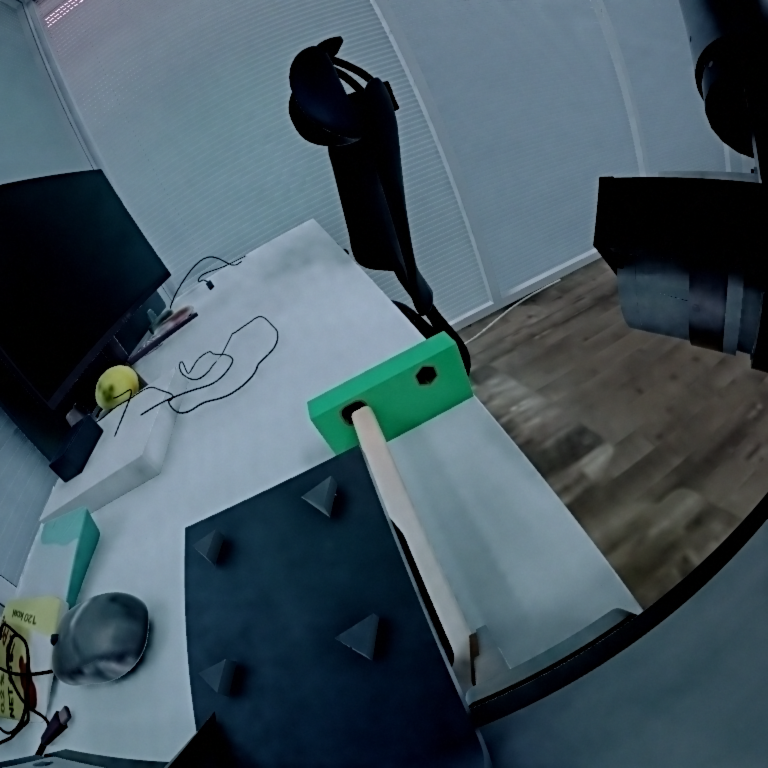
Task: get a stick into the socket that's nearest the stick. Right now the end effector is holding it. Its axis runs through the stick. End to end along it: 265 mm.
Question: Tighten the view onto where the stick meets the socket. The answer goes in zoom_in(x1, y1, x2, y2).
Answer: zoom_in(310, 400, 410, 500)
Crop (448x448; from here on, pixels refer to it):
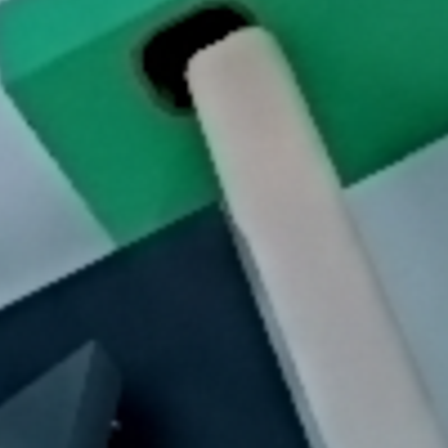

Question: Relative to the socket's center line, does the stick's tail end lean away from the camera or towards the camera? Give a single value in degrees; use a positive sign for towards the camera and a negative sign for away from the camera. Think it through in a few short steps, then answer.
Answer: Leading end at x=236, y=70
50 mm back along its center line: x=333, y=321
If it were straight, that would be at x=334, y=317
The difference has a component of 3.7 px away from the camera
At about 6.15 px/mm, that's 3.7 / 6.15 = 0.6 mm
Its tail end leans asin(0.6 / 50) = 1° that way, so its leading end points towards the camera
Answer: -1

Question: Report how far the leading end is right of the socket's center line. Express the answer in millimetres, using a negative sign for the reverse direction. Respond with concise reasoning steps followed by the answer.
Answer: Leading end at x=236, y=70, socket at x=202, y=58
Gap along the axis ≈ 1.8 mm
Pushed straight in, it lands at x=234, y=63
Its miss has a component of 28.3 px right
Scale that way ≈ 7.35 px/mm
Offset = 28.3 / 7.35 = 3.9 mm
Answer: 3.9

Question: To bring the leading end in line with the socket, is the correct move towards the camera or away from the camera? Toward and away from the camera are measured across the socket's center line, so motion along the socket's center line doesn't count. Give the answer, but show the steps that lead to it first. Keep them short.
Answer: Leading end at x=236, y=70, socket at x=202, y=58
Gap along the axis ≈ 1.8 mm
Pushed straight in, it lands at x=234, y=63
Its miss has a component of 16.0 px away from the camera
Scale that way ≈ 5.94 px/mm
Offset = 16.0 / 5.94 = 2.7 mm
Answer: Towards

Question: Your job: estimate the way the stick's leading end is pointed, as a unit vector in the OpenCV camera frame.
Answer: [-0.26, -0.50, 0.83]
